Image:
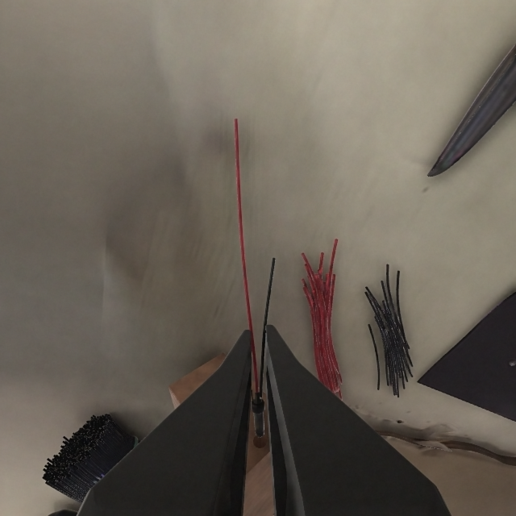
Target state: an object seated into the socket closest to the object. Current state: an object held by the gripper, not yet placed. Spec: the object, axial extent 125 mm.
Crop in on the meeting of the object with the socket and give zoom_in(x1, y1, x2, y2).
zoom_in(190, 336, 370, 516)
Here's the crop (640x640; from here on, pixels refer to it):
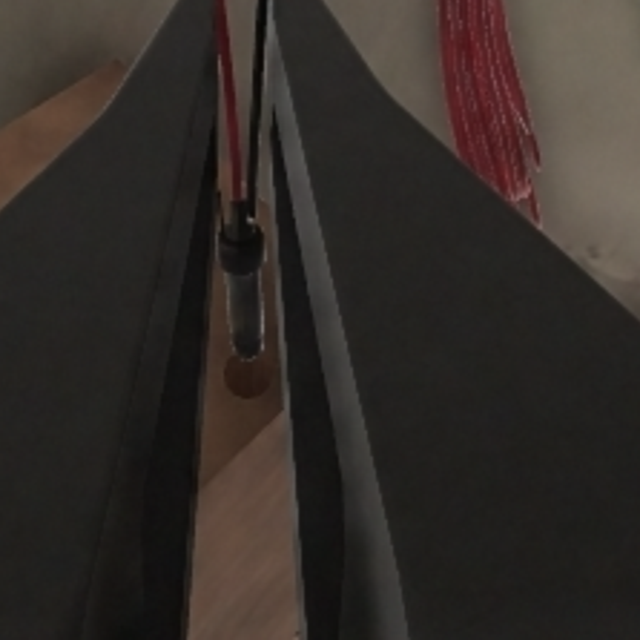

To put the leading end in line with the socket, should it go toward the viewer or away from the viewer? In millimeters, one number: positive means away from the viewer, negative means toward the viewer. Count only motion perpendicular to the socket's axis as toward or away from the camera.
9.0

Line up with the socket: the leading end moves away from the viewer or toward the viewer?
Away

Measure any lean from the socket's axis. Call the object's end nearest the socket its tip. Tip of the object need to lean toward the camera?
No

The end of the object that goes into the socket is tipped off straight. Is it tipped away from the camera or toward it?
toward
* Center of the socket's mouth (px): x=251, y=372
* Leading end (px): x=248, y=351
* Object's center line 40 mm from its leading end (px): x=229, y=19
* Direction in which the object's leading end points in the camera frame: [0.05, 0.99, 0.10]
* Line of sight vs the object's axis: 51 degrees
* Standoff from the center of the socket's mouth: 18.7 mm
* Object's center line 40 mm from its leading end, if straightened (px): x=225, y=96
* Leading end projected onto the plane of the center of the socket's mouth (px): x=256, y=447
